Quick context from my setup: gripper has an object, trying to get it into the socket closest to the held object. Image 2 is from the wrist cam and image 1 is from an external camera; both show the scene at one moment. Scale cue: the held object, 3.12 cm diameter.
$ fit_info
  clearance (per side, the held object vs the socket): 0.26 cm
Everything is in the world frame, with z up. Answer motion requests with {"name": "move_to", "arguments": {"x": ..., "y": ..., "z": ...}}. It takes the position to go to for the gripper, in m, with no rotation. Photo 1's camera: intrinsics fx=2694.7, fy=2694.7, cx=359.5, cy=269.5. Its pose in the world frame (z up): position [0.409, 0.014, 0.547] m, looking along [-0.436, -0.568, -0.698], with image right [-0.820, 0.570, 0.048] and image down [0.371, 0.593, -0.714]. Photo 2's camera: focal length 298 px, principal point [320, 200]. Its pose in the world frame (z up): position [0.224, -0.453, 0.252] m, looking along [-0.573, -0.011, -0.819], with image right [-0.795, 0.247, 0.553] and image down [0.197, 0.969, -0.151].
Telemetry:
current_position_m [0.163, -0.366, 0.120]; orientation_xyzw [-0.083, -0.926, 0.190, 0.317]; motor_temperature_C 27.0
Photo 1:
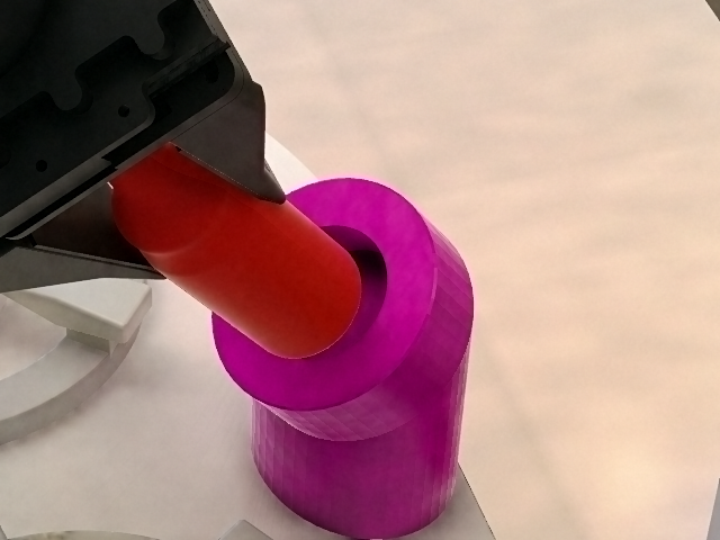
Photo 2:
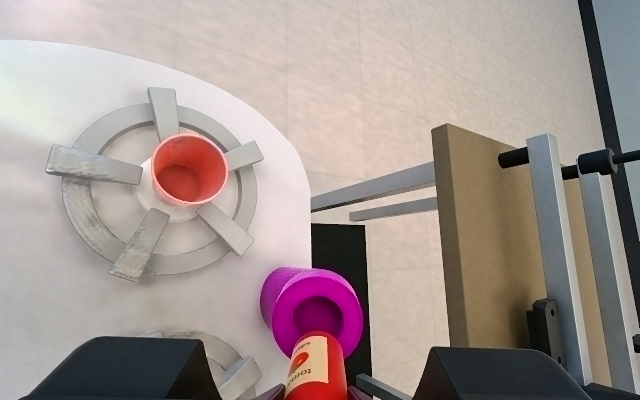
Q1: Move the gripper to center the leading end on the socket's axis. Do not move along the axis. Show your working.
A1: Now at [0.163, -0.366, 0.120]
Move by [-0.002, -0.012, 0.002]
x: 0.163 - 0.002 = 0.161
y: -0.366 - 0.012 = -0.378
z: 0.120 + 0.002 = 0.122
=> {"name": "move_to", "arguments": {"x": 0.161, "y": -0.378, "z": 0.122}}

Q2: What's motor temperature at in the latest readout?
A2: 27.0 C

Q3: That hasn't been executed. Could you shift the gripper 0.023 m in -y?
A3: {"name": "move_to", "arguments": {"x": 0.163, "y": -0.389, "z": 0.120}}
